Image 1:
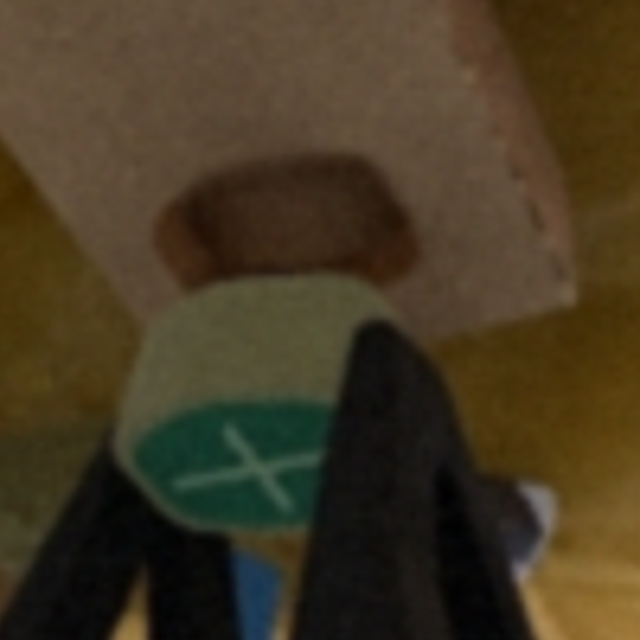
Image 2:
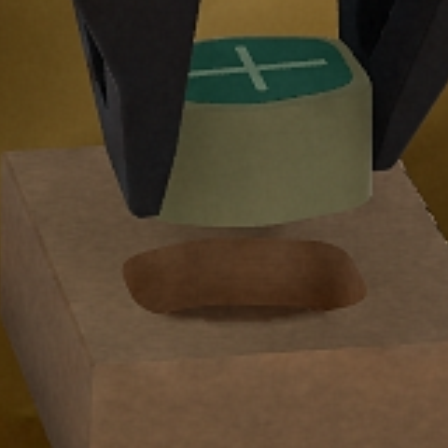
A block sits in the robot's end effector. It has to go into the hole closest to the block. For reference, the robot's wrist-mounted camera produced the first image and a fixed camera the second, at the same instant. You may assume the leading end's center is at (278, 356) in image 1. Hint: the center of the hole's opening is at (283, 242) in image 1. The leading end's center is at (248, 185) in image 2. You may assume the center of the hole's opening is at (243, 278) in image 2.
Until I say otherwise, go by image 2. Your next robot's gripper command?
Tilt the block's tail end 2° right, pivoting on its leading end. Move the block 3.8 mm to the far side. Then slide it straight in.
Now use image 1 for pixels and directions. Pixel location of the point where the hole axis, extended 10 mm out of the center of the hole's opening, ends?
(273, 301)
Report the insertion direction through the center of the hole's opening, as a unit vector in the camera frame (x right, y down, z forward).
[0.11, -0.69, 0.72]
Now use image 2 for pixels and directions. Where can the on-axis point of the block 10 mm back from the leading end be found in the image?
(248, 113)
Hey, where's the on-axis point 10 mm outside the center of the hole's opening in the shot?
(245, 209)
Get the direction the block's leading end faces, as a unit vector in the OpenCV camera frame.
[0.01, 0.90, 0.44]
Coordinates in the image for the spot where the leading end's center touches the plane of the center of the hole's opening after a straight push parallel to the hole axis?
(245, 291)
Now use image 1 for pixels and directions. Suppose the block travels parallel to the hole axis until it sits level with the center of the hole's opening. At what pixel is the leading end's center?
(293, 266)
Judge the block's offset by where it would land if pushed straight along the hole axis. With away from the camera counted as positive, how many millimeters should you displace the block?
-3.5 mm
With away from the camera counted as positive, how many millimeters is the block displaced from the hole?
3.5 mm
